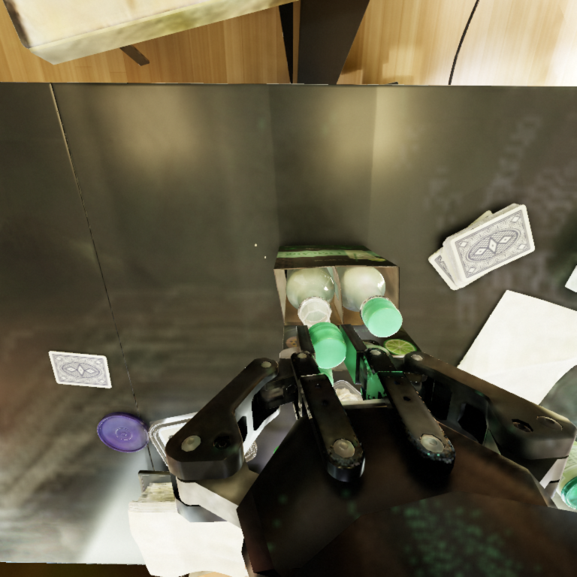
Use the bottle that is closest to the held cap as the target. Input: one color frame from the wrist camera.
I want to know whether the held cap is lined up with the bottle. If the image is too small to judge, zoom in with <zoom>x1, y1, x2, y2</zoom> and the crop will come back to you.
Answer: <zoom>270, 280, 370, 380</zoom>
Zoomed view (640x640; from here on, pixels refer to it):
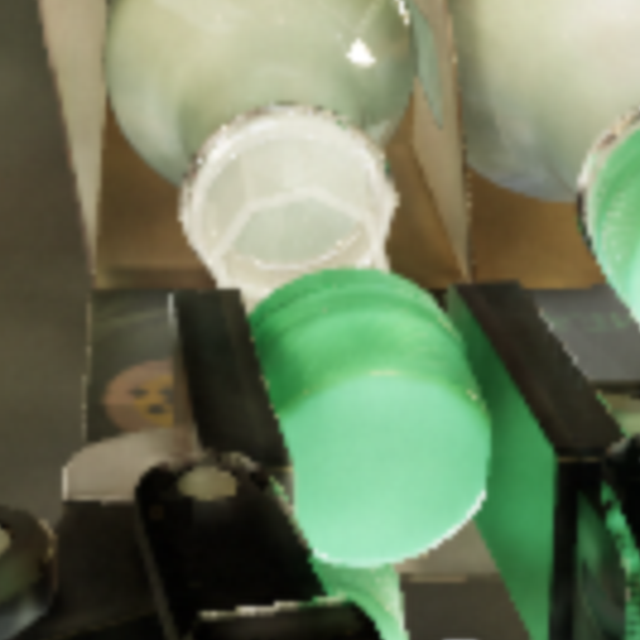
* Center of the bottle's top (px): [300, 267]
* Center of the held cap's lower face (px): [340, 363]
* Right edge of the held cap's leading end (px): [453, 339]
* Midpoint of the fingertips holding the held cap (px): [341, 368]
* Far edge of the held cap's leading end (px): [358, 454]
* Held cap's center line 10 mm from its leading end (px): [357, 421]
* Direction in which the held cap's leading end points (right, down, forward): [-0.05, -0.41, 0.91]
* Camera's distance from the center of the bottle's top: 18.8 cm
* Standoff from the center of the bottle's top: 13.3 mm
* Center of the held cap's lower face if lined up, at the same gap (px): [311, 326]
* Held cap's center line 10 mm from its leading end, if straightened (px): [351, 415]
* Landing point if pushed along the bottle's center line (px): [327, 303]
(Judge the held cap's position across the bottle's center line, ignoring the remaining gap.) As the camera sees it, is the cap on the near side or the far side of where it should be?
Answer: the far side
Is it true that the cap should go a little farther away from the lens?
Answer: No
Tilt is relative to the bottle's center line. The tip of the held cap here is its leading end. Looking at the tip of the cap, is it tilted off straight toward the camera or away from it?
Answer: Toward
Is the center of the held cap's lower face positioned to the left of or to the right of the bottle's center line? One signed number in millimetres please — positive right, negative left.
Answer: 2.2
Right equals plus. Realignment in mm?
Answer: -2.2 mm
